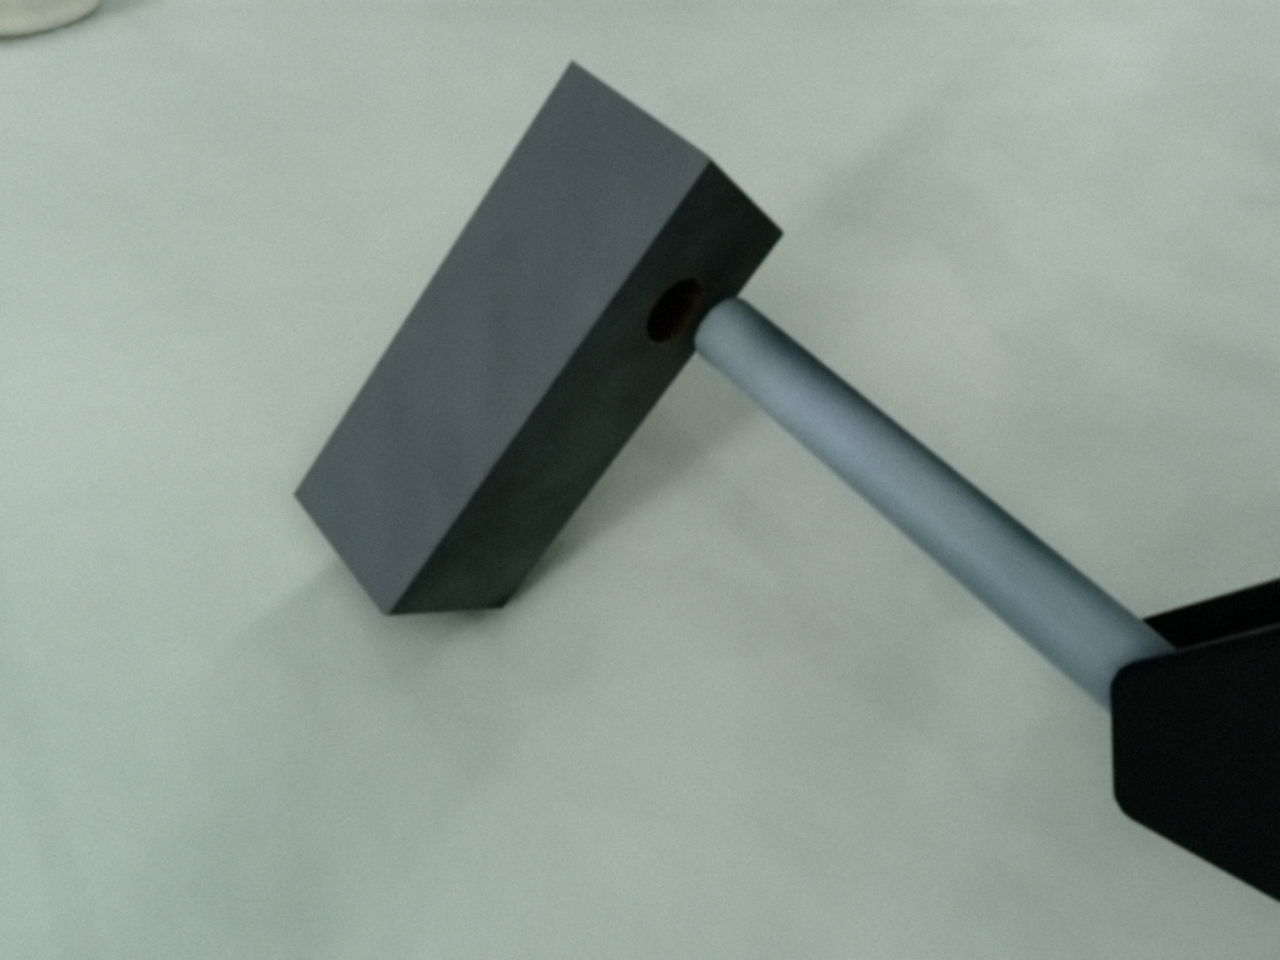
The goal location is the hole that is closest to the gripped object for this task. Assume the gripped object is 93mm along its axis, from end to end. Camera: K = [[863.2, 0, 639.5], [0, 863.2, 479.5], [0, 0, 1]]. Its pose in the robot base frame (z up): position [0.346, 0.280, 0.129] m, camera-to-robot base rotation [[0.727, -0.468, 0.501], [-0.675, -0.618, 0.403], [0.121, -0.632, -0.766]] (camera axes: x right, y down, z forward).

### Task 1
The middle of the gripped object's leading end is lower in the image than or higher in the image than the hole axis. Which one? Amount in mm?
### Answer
Higher, 2.4 mm
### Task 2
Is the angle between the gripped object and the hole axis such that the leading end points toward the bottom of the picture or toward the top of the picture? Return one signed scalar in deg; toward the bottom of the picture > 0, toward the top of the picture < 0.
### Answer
-1
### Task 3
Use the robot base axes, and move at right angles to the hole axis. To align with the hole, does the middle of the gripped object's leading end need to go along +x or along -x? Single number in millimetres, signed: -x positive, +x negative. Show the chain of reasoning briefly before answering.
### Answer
Move toward the bottom of the picture ≈ 2.4 mm, along [-0.72, 0.03, -0.70]
Move to the far side ≈ -0.4 mm, along [0.70, -0.02, -0.72]
x: 2.4 × -0.72 + -0.4 × 0.7 = -2.0 mm
=> +2.0
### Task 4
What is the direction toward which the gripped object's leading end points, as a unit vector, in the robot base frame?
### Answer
[0.05, 1.00, 0.00]
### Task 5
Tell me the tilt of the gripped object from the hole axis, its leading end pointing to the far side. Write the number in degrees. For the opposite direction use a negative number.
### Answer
+1
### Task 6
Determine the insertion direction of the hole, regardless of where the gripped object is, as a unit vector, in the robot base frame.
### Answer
[0.04, 1.00, 0.00]
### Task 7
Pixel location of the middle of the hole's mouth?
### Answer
(675, 311)
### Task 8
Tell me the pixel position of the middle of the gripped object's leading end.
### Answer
(717, 323)
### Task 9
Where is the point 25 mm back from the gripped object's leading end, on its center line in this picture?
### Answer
(851, 436)
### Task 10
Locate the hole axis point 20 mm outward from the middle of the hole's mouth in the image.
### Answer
(776, 395)
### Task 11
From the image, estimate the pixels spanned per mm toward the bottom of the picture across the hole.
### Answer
7.2
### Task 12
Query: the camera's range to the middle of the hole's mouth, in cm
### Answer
12.4 cm
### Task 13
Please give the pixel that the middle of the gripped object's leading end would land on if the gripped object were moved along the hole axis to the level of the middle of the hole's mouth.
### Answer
(686, 298)
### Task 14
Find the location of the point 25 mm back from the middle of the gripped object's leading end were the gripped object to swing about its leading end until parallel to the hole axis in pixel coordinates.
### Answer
(854, 434)
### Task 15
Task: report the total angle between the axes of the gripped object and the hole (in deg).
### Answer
1°
